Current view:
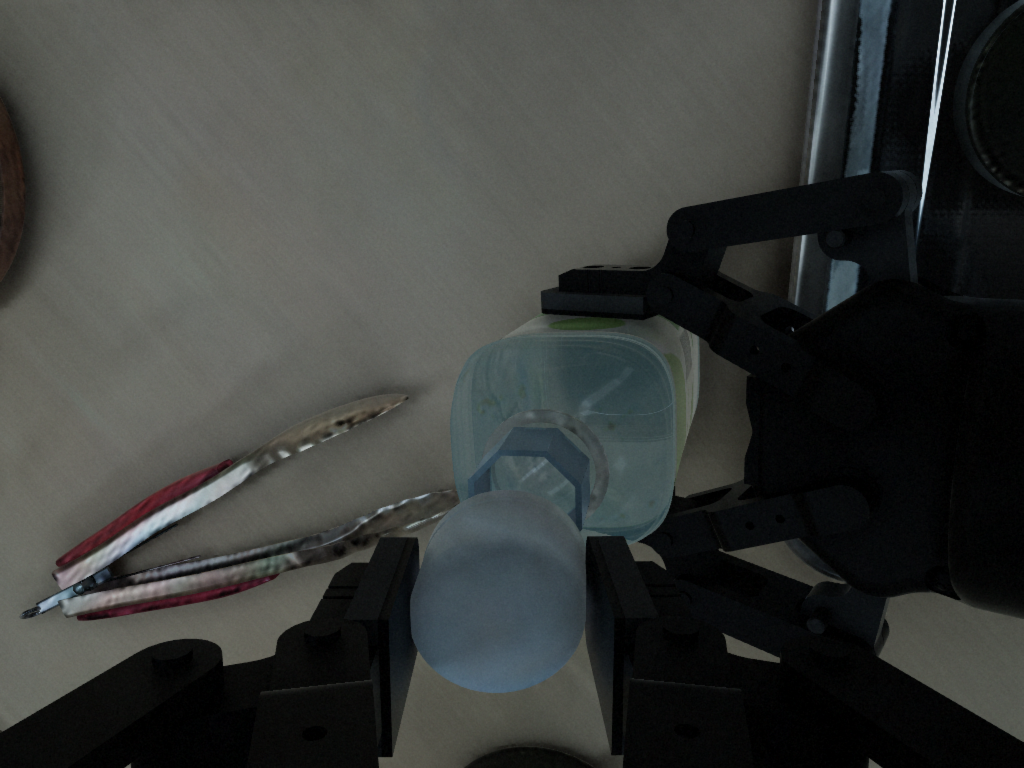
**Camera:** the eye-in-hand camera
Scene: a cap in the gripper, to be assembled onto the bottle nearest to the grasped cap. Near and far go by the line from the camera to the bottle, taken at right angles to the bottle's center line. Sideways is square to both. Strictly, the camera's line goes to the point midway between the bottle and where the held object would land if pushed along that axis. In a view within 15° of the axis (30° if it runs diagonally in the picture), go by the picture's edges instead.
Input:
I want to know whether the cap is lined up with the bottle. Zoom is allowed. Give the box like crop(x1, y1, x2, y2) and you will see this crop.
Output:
crop(330, 350, 650, 670)
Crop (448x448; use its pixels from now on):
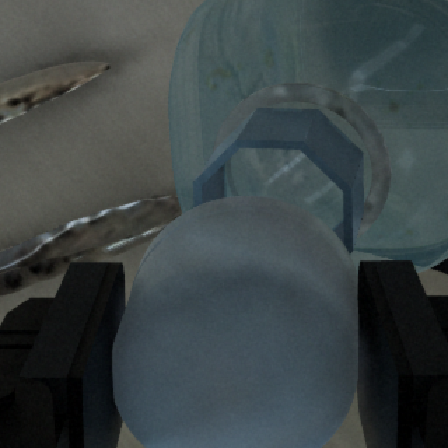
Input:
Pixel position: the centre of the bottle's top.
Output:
[273, 216]
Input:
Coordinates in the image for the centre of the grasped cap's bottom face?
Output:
[246, 298]
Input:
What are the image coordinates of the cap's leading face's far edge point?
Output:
[206, 389]
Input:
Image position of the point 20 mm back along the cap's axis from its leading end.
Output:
[247, 379]
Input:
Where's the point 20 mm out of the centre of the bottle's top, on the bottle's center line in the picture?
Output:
[248, 271]
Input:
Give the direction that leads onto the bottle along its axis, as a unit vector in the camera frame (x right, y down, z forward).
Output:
[0.19, -0.25, 0.95]
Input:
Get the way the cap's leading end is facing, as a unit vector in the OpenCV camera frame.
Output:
[-0.01, -0.30, 0.96]
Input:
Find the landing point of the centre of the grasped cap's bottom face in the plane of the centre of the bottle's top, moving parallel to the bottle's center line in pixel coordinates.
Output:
[273, 235]
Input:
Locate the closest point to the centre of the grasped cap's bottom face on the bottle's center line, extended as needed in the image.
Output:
[245, 276]
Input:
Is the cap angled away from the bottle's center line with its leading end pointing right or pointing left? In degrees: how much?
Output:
left, 12°
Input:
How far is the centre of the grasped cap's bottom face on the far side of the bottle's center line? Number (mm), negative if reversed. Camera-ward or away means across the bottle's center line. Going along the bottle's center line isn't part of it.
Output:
3
